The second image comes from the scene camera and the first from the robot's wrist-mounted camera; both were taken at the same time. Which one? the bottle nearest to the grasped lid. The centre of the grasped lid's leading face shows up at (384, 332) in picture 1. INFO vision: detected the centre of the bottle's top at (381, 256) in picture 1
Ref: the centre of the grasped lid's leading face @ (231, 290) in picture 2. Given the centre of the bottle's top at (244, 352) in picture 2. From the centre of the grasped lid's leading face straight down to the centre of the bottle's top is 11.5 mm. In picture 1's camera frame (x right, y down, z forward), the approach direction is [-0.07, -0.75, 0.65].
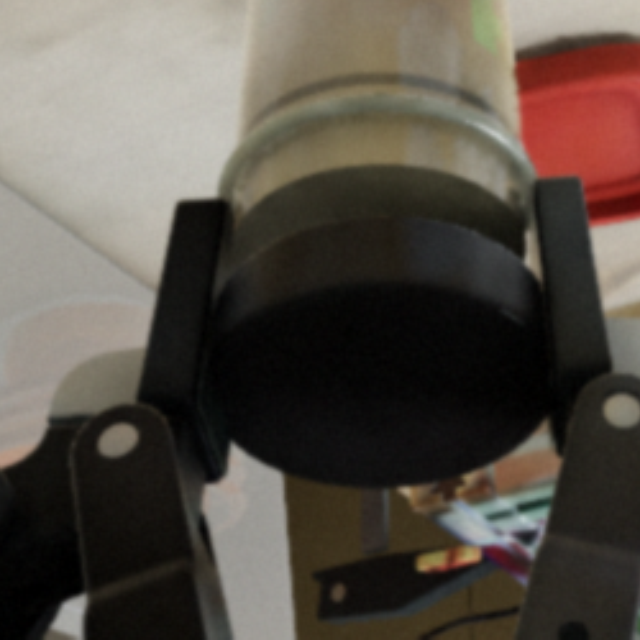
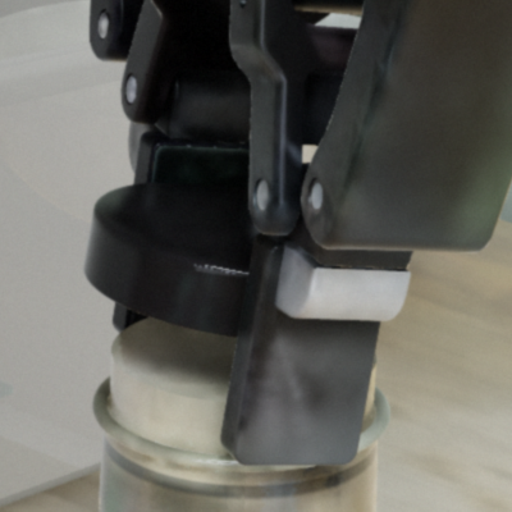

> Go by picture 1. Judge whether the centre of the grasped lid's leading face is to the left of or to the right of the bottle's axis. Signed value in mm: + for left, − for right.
-0.4

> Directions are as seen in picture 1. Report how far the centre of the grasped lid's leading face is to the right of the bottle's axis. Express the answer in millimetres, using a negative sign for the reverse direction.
0.4

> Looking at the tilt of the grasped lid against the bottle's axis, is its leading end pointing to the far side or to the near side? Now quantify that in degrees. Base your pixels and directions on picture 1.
far side, 8°

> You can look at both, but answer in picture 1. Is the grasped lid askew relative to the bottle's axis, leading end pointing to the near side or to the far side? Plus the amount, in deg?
far side, 8°

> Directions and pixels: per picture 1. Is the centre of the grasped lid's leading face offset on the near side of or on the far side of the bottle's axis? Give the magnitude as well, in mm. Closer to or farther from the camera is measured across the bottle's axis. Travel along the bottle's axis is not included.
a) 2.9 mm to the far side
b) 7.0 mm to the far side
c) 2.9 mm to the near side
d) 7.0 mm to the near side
a

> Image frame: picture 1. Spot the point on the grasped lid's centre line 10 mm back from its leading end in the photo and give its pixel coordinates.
(383, 388)

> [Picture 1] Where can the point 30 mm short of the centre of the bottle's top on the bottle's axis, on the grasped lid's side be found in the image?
(382, 440)

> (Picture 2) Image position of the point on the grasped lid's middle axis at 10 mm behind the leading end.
(240, 234)

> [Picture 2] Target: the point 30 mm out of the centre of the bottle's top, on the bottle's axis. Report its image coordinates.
(251, 184)

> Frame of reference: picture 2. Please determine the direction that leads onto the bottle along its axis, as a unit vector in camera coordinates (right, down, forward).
[-0.07, 0.94, 0.33]

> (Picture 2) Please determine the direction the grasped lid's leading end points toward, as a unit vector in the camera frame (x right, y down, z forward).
[-0.19, 0.95, 0.26]

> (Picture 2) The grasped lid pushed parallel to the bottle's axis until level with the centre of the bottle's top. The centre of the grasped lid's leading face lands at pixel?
(228, 354)

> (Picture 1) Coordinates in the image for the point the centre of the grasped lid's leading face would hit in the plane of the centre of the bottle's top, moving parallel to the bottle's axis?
(383, 267)
